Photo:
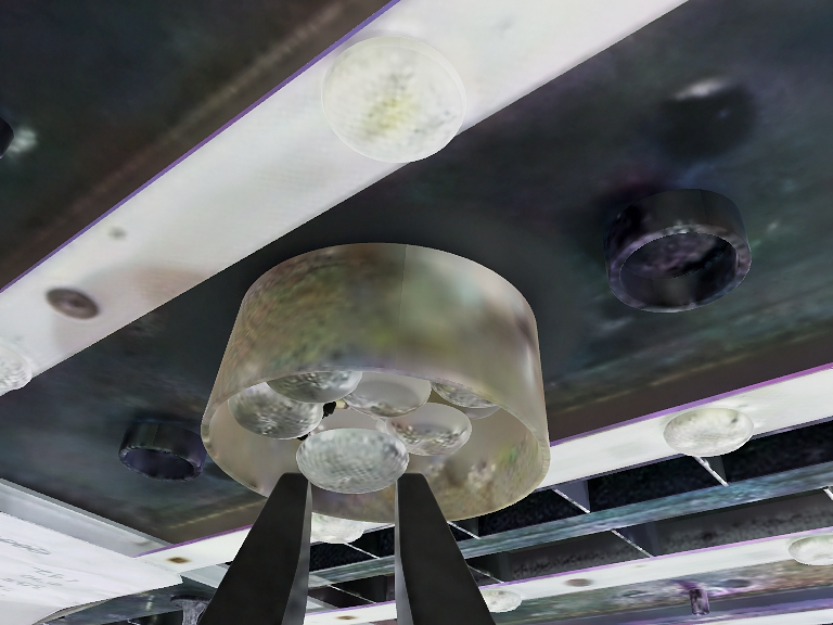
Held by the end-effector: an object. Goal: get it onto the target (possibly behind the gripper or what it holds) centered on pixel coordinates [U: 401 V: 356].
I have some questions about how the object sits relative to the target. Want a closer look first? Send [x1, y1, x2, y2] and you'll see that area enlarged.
[170, 250, 470, 550]
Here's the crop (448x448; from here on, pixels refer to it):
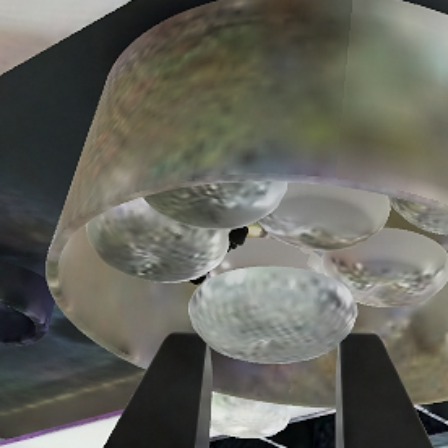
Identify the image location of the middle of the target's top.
(345, 159)
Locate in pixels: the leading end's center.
(273, 303)
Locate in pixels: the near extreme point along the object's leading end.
(276, 264)
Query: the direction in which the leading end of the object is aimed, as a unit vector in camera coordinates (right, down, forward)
[-0.02, -0.81, 0.59]
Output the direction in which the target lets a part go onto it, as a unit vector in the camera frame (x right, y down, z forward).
[0.07, -0.80, 0.60]
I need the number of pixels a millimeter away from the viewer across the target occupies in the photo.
5.6
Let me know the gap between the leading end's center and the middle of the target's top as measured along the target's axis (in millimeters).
13.8 mm
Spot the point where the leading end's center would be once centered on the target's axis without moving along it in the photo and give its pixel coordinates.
(334, 286)
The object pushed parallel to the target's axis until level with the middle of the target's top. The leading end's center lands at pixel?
(289, 179)
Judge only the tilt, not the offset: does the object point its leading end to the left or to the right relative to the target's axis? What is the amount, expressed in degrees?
left, 5°
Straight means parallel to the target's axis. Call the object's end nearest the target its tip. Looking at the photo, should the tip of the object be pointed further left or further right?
It should be pointed further right.
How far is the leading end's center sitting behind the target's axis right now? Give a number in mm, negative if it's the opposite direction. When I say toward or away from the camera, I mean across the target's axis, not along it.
+4.7
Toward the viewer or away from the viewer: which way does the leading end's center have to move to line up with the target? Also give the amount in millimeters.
toward, 4.7 mm
